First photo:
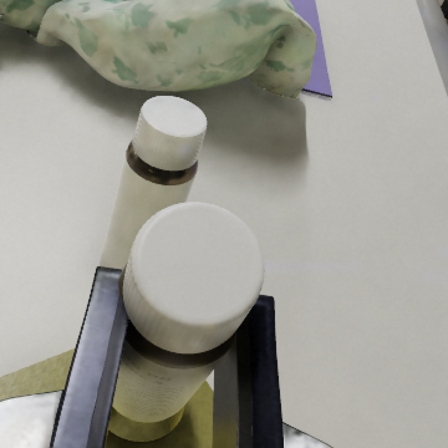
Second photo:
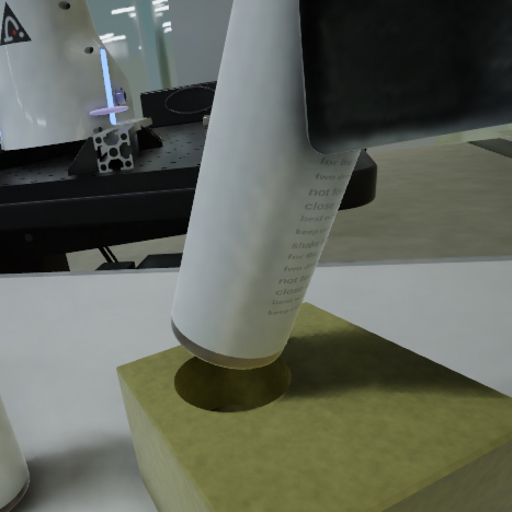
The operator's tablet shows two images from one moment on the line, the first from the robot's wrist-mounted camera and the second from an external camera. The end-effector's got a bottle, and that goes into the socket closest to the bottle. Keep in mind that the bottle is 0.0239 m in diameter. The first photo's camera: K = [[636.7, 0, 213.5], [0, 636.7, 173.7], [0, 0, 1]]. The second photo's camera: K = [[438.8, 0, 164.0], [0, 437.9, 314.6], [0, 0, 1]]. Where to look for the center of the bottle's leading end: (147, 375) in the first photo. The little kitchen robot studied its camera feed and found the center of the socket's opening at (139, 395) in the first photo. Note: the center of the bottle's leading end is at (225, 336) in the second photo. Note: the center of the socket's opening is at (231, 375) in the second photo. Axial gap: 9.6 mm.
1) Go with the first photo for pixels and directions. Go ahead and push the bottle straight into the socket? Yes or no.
No. Tilt the bottle's upper end 19° to the far side, pivoting on its lower end. Move the bottle 1 mm to the near side. Then push it straight in.
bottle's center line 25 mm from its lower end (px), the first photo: (159, 350)
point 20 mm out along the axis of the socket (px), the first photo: (155, 354)
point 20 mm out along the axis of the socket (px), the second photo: (222, 290)
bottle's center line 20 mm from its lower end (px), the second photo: (250, 248)
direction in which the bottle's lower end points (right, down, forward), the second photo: [-0.16, 0.83, 0.53]
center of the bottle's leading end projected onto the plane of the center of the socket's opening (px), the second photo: (229, 375)
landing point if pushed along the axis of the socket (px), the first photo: (140, 394)
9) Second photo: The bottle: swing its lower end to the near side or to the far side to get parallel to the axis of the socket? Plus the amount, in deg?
6° to the near side
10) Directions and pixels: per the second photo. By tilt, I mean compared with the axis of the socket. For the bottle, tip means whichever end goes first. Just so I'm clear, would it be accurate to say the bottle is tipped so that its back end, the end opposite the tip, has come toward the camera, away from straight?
Yes
